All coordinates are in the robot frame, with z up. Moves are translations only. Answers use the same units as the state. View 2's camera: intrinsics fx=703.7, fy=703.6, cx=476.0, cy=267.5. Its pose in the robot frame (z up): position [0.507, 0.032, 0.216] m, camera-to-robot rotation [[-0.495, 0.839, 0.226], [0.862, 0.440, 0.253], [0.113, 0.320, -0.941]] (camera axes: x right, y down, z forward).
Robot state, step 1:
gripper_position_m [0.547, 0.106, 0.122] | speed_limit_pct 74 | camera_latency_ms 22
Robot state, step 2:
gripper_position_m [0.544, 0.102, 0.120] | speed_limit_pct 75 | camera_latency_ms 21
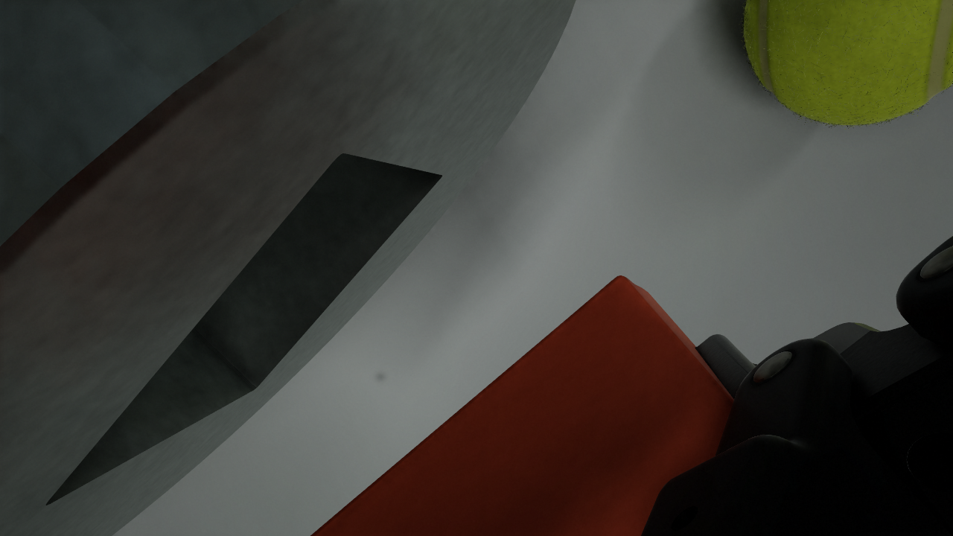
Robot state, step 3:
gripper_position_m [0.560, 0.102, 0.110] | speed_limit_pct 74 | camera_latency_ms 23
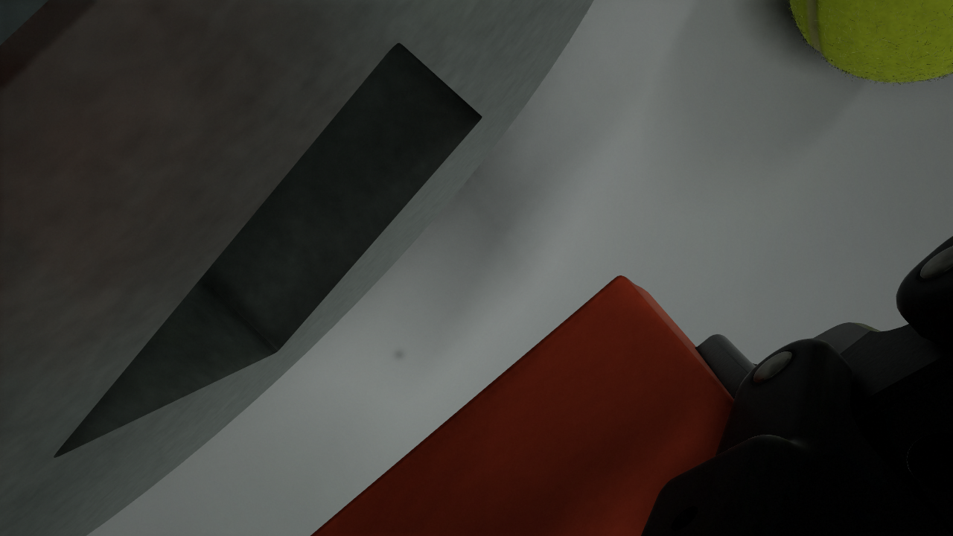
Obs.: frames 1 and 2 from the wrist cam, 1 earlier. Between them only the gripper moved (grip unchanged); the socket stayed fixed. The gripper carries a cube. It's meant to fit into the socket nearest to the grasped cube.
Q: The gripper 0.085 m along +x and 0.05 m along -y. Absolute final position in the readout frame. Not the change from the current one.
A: [0.645, 0.052, 0.110]
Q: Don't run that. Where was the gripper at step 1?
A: [0.547, 0.106, 0.122]
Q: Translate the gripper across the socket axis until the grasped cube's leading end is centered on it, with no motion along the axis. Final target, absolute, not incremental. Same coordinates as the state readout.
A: [0.560, 0.101, 0.114]
